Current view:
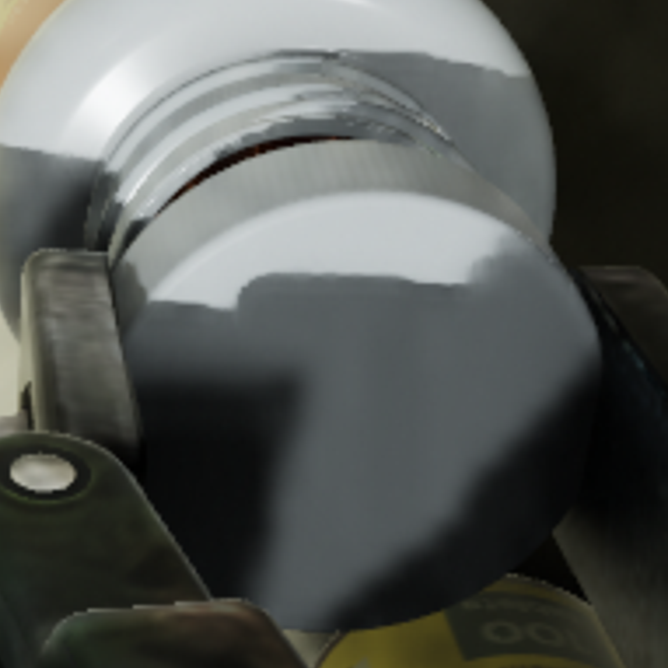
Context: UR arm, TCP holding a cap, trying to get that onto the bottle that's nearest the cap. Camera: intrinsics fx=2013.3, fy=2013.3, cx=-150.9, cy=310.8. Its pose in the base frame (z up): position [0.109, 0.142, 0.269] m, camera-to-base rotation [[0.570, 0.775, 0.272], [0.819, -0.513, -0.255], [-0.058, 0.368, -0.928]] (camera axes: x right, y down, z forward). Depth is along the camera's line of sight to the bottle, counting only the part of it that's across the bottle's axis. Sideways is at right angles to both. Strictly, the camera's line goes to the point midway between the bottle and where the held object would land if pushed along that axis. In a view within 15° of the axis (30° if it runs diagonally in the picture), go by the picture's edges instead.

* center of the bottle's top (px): (305, 309)
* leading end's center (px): (325, 363)
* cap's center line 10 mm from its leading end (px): (349, 421)

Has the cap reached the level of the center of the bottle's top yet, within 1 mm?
no
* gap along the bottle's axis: 8.3 mm
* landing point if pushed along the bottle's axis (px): (310, 325)
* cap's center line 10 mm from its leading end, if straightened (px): (345, 412)

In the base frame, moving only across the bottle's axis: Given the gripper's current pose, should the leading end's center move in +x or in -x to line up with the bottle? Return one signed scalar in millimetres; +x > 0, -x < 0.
-1.6

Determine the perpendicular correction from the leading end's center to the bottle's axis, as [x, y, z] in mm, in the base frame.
[-1.6, 0.4, 0.0]

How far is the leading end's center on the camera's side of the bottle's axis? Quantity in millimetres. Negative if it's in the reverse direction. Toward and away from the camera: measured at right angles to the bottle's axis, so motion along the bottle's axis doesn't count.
-1.7

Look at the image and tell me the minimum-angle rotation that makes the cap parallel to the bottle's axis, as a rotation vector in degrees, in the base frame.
[-1, -5, 0]

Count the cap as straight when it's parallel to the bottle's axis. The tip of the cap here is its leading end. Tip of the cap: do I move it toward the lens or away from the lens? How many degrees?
Away from the lens, 5.2°

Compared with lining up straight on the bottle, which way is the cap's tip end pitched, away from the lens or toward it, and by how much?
Toward the lens, 5.2°
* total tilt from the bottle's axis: 5.2 degrees
